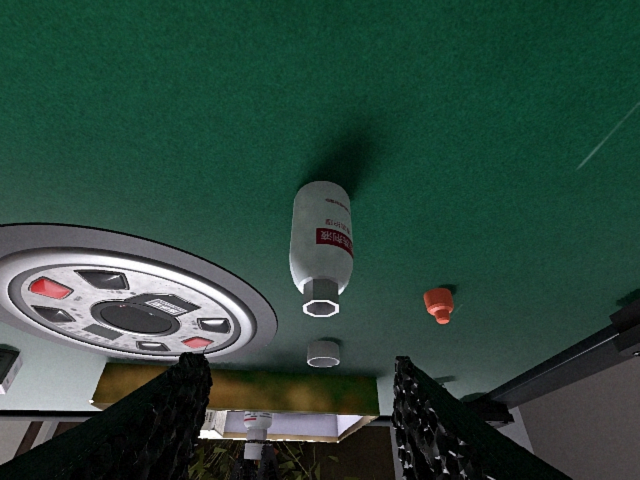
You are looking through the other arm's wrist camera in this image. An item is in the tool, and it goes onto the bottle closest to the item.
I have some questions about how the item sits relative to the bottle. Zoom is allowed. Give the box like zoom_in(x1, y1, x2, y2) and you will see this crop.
zoom_in(210, 380, 310, 480)
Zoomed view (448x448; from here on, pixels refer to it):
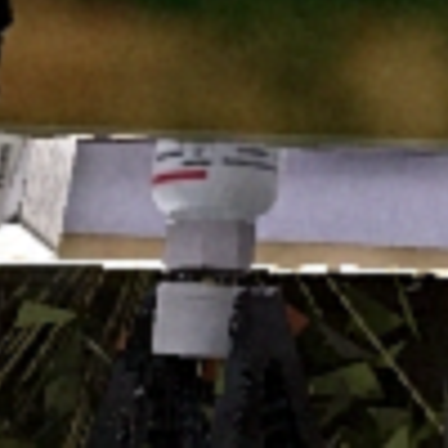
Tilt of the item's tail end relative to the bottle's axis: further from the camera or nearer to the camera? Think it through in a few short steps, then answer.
If it were straight, the item would be seen about 84° from end-on
It's seen about 89° from end-on
Its tail end leans 89 - 84 = 5° further from the camera, so its leading end points nearer to the camera
Answer: further
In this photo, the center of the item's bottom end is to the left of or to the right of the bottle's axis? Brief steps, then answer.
Leading end at x=215, y=285, bottle at x=206, y=272
Gap along the axis ≈ 3.2 mm
Pushed straight on, it lands at x=217, y=271
Its miss has a component of 10.3 px to the right
Scale that way ≈ 3.73 px/mm
Offset = 10.3 / 3.73 = 2.8 mm
Answer: right
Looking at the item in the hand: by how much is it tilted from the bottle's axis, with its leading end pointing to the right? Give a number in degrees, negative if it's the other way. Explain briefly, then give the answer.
Leading end at x=215, y=285
10 mm back along its center line: x=209, y=330
If it were straight, that would be at x=210, y=330
The difference has a component of 0.8 px to the left
At about 3.81 px/mm, that's 0.8 / 3.81 = 0.2 mm
Its tail end leans asin(0.2 / 10) = 1° that way, so its leading end points to the right
Answer: 1
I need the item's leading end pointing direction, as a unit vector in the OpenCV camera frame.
[0.04, -0.83, 0.55]
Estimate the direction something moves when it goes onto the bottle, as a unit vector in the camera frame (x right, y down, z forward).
[0.01, -0.78, 0.63]
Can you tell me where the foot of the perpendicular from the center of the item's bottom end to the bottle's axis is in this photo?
x=205, y=286
